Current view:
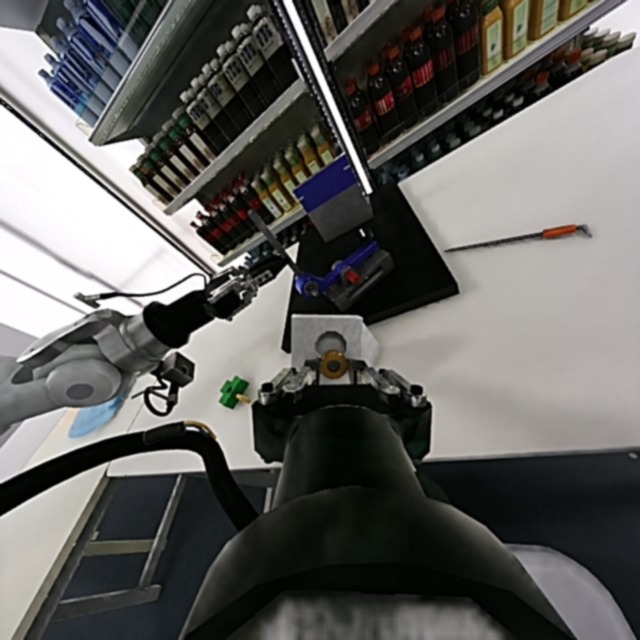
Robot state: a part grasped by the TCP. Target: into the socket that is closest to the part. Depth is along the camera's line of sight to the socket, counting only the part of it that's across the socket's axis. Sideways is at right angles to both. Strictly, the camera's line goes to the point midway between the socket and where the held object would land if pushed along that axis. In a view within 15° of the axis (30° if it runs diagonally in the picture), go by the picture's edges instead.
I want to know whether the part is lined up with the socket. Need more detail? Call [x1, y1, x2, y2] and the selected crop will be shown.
[270, 300, 380, 410]
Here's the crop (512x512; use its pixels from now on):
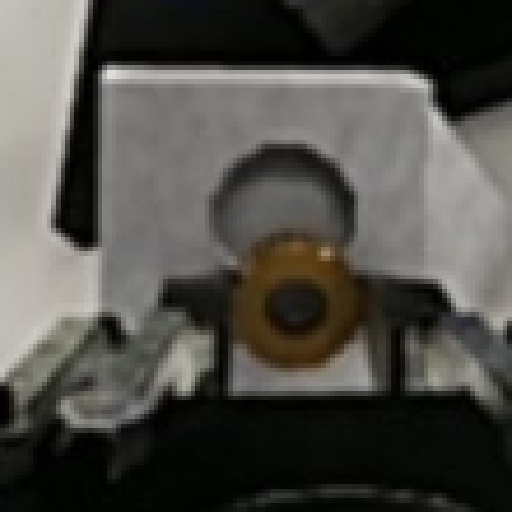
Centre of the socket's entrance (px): [283, 216]
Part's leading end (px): [293, 290]
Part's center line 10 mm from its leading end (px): [295, 305]
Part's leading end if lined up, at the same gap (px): [286, 223]
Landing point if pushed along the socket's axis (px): [290, 281]

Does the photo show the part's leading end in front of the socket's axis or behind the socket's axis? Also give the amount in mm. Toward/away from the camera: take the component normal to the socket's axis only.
Behind, 15.2 mm
